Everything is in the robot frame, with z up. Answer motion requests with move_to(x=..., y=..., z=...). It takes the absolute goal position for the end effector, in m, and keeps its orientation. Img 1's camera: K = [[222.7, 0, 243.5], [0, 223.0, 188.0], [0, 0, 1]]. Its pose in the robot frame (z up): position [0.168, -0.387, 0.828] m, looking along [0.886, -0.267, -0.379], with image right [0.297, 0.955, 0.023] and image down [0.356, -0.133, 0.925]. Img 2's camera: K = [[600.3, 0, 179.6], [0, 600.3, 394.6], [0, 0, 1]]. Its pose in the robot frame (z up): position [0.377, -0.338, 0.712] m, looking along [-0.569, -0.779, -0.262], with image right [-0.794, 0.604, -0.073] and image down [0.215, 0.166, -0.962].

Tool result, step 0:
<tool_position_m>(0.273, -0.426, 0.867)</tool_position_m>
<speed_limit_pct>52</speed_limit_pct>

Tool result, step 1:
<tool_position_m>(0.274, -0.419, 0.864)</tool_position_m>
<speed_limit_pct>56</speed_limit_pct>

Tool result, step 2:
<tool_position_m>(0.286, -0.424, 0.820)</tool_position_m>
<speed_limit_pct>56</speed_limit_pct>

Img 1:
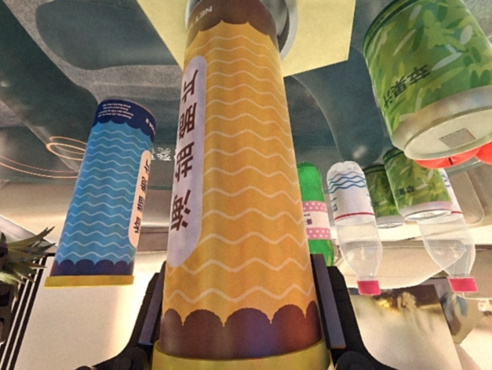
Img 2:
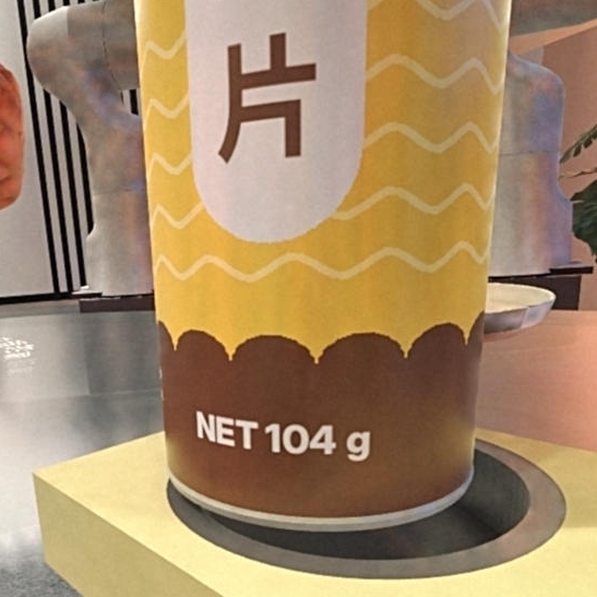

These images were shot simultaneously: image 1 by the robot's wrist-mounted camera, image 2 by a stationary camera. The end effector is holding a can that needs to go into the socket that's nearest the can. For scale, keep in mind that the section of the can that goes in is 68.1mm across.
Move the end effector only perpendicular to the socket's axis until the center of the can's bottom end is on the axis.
move_to(x=0.284, y=-0.415, z=0.820)
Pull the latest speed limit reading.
56%
